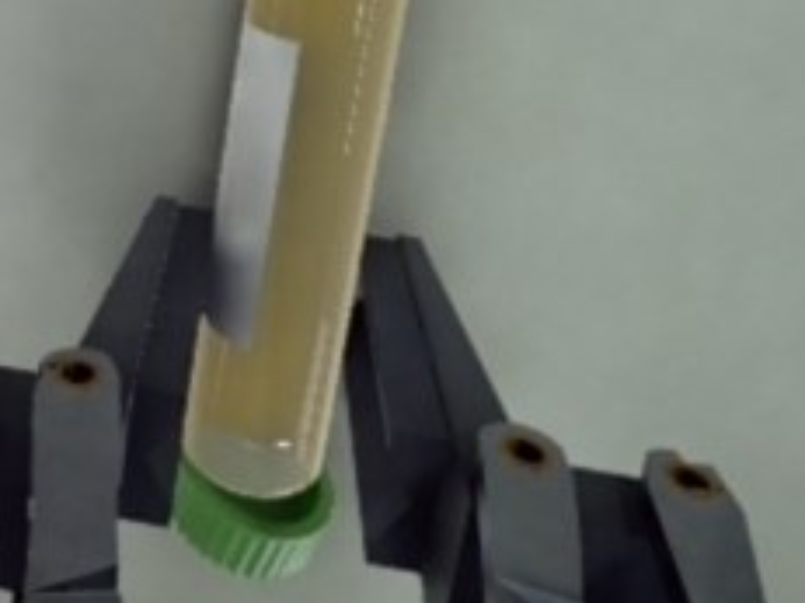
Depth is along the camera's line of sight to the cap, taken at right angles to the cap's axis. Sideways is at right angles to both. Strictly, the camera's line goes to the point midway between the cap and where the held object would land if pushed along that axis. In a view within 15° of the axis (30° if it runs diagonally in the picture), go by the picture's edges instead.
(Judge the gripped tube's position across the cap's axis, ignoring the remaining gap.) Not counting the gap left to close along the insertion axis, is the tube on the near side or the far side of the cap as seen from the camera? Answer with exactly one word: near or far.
near

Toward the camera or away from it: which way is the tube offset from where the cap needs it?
Toward

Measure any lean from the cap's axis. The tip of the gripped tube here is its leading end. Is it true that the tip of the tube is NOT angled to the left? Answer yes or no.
yes

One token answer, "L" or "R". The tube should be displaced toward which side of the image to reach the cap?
R

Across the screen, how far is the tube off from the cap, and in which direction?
2.2 mm to the left
